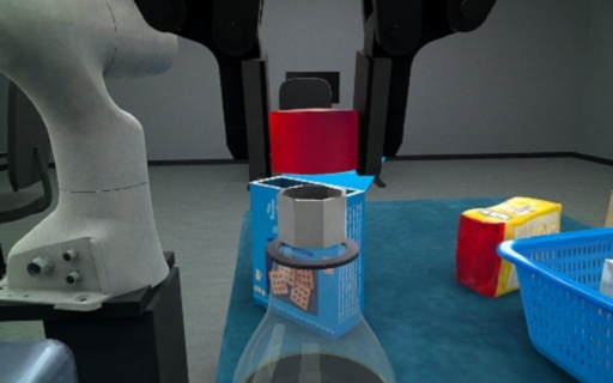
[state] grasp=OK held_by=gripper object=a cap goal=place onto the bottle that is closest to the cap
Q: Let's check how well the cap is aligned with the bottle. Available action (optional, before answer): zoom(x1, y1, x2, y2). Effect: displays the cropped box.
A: zoom(250, 70, 390, 210)
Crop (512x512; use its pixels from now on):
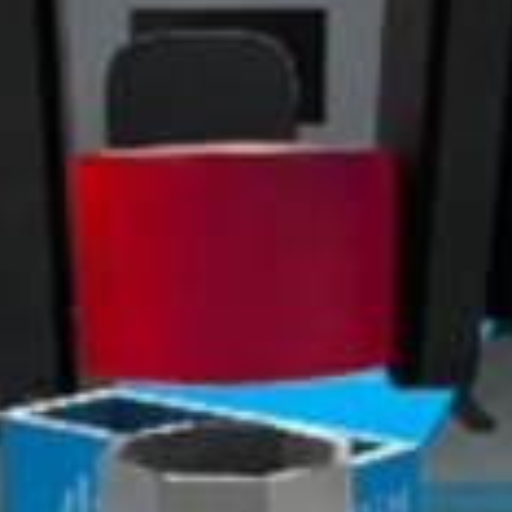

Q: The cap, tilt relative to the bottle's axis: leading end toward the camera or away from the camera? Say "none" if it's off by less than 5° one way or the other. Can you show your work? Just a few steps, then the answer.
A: If it were straight, the cap would be seen about 80° from end-on
It's seen about 81° from end-on
Its rear end leans 81 - 80 = 1° away from the camera, so its leading end points toward the camera
Answer: none

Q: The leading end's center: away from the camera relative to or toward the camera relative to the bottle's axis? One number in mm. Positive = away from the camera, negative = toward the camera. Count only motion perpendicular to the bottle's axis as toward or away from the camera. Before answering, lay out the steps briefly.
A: Leading end at (232, 357), bottle at (227, 449)
Gap along the axis ≈ 8.2 mm
Pushed straight on, it lands at (233, 443)
Its miss has a component of 6.0 px away from the camera
Scale that way ≈ 2.46 px/mm
Offset = 6.0 / 2.46 = 2.4 mm
Answer: 2.4

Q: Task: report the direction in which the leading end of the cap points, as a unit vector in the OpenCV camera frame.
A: [0.02, 0.98, 0.21]

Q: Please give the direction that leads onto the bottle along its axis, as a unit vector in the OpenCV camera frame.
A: [0.01, 0.97, 0.23]
